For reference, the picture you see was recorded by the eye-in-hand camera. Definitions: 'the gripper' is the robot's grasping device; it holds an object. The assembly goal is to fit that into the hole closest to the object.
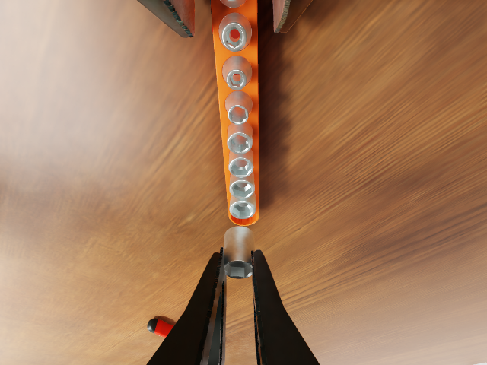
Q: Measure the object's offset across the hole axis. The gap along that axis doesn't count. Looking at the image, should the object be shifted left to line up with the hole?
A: No

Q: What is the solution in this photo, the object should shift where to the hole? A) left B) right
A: B

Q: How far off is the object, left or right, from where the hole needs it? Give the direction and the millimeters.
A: 2.4 mm left

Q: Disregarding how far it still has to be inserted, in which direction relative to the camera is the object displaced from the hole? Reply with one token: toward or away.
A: toward
